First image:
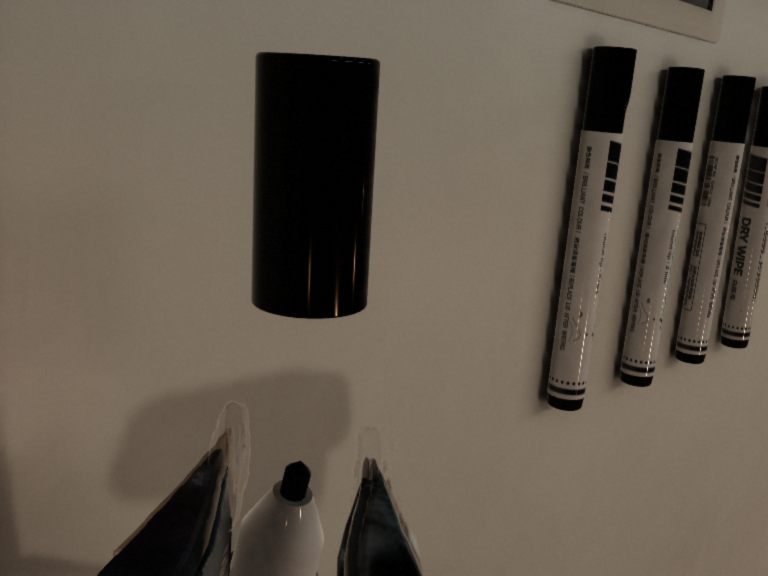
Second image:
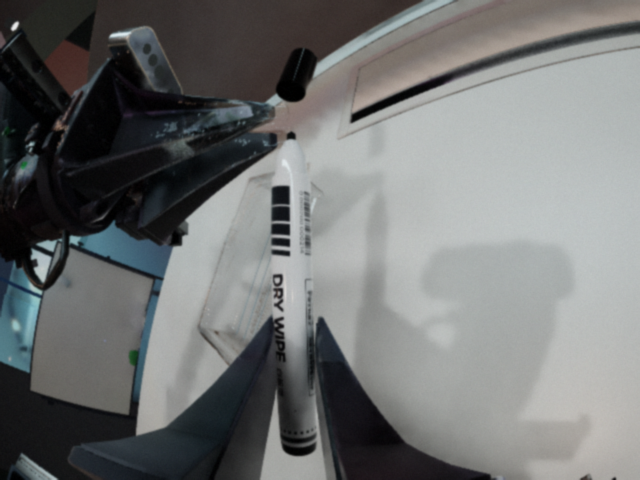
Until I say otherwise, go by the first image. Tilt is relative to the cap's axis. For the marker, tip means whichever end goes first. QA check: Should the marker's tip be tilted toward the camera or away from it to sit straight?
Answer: The tip should be tilted 11° away from the camera.

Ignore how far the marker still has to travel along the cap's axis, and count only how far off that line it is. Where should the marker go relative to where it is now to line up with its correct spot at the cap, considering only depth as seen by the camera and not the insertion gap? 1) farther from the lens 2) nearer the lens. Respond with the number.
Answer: 2

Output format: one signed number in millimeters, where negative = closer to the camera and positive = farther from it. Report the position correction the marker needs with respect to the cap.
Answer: -6.1

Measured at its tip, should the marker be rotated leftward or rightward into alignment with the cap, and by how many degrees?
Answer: Leftward, 10°

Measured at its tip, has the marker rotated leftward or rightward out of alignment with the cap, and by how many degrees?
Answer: Rightward, 10°
